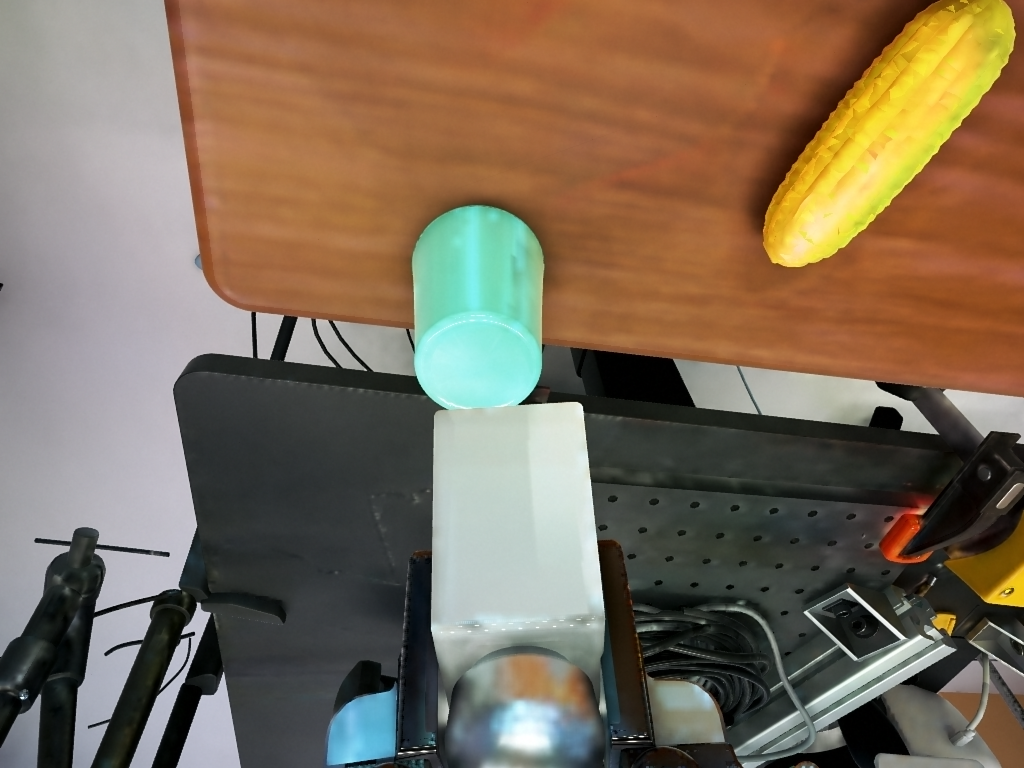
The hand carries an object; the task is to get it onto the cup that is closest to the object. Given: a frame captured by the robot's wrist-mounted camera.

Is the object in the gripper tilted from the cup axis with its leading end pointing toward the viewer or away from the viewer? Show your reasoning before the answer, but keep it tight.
If it were straight, the object would be seen about 44° from end-on
It's seen about 41° from end-on
Its back end leans 44 - 41 = 3° toward the viewer, so its leading end points away from the viewer
=> away
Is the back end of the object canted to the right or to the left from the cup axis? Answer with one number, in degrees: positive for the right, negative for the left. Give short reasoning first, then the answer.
Leading end at [511, 460]
50 mm back along its center line: [520, 638]
If it were straight, that would be at [522, 645]
The difference has a component of 2.8 px to the left
At about 5.39 px/mm, that's 2.8 / 5.39 = 0.5 mm
Its back end leans asin(0.5 / 50) = 1° that way, so its leading end points to the right
=> -1
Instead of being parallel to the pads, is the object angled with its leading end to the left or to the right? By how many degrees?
0°
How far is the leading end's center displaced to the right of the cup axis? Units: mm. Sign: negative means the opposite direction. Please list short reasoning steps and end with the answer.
Leading end at [511, 460], cup at [478, 369]
Gap along the axis ≈ 40.1 mm
Pushed straight on, it lands at [506, 367]
Its miss has a component of 27.7 px to the right
Scale that way ≈ 3.35 px/mm
Offset = 27.7 / 3.35 = 8.3 mm
=> 8.3
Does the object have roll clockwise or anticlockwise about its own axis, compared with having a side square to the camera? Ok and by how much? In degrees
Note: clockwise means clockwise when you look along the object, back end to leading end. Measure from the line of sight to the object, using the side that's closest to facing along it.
1° anticlockwise
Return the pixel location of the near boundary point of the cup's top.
[475, 314]
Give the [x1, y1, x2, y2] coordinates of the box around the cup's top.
[415, 314, 540, 417]
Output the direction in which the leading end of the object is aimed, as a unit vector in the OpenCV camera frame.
[-0.03, -0.56, 0.83]
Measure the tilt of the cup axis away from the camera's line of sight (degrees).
35
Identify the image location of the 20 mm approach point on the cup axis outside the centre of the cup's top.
[478, 411]
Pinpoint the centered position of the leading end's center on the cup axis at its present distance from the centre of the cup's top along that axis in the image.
[478, 462]
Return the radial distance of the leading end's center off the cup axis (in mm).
8.3
